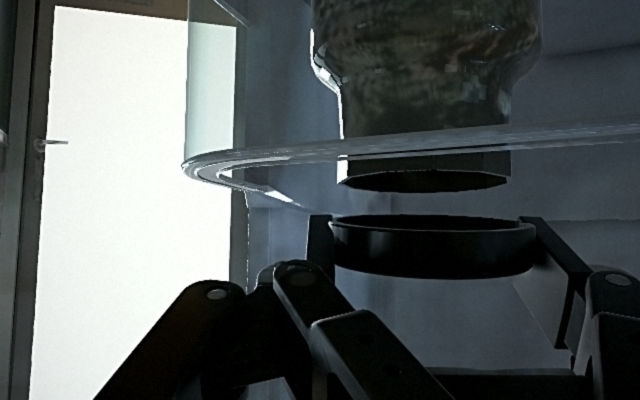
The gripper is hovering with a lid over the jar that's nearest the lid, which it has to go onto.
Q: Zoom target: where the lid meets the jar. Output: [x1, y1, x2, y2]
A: [270, 30, 580, 340]
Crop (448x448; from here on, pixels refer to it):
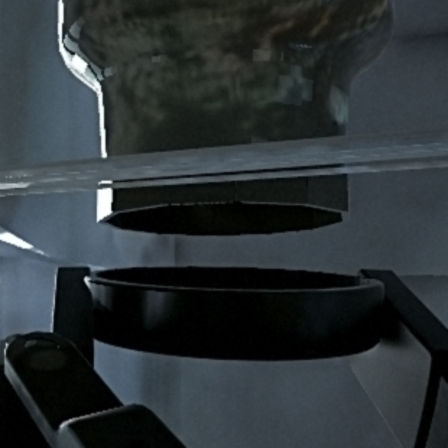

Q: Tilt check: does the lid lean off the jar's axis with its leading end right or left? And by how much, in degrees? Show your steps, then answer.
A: Leading end at x=227, y=276
10 mm back along its center line: x=226, y=325
If it were straight, that would be at x=227, y=326
The difference has a component of 0.9 px left
At about 5.05 px/mm, that's 0.9 / 5.05 = 0.2 mm
Its tail end leans asin(0.2 / 10) = 1° that way, so its leading end points right
Final answer: 1 degree right

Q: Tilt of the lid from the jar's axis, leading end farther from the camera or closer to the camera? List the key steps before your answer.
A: If it were straight, the lid would be seen about 86° from end-on
It's seen about 95° from end-on
Its tail end leans 95 - 86 = 9° farther from the camera, so its leading end points closer to the camera
Final answer: Closer
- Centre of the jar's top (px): x=221, y=222
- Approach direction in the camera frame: [0.02, -0.99, 0.10]
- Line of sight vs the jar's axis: 82 degrees
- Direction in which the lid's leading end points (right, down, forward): [0.01, -1.00, -0.05]
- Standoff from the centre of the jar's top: 11.8 mm
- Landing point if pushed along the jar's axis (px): x=227, y=218
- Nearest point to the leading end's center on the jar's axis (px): x=221, y=278
